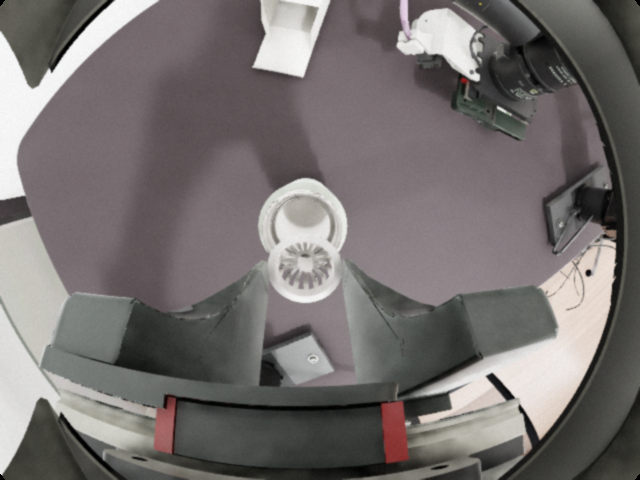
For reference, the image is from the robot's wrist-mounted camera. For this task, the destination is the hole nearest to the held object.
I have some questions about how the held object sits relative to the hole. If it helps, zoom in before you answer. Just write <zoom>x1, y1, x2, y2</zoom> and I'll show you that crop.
<zoom>210, 180, 400, 370</zoom>
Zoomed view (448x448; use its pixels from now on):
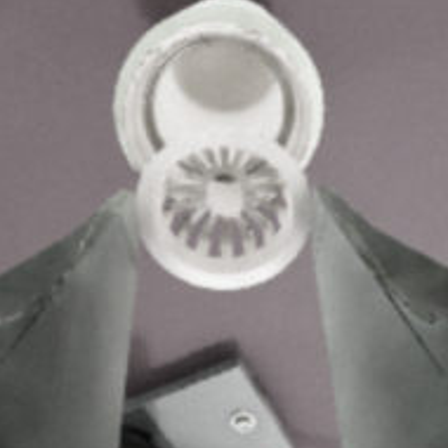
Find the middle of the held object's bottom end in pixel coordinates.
(225, 186)
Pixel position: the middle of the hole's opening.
(216, 124)
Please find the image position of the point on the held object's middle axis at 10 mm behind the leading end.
(224, 201)
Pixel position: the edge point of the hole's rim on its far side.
(209, 210)
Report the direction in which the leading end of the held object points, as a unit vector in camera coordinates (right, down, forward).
[-0.03, -0.31, 0.95]
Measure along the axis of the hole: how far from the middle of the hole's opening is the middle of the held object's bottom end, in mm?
Can't tell exactly from nearly end-on: roughly 0 to 16 mm. A side view would help.
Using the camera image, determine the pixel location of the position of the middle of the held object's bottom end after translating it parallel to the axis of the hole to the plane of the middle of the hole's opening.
(225, 182)
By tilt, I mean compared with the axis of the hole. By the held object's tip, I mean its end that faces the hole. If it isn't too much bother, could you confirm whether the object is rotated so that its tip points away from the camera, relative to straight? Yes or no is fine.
No
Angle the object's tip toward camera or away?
away
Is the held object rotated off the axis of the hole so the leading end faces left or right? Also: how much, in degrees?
0°
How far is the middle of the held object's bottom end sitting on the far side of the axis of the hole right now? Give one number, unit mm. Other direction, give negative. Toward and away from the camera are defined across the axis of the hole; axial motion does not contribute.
15.6
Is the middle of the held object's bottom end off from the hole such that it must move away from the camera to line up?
no
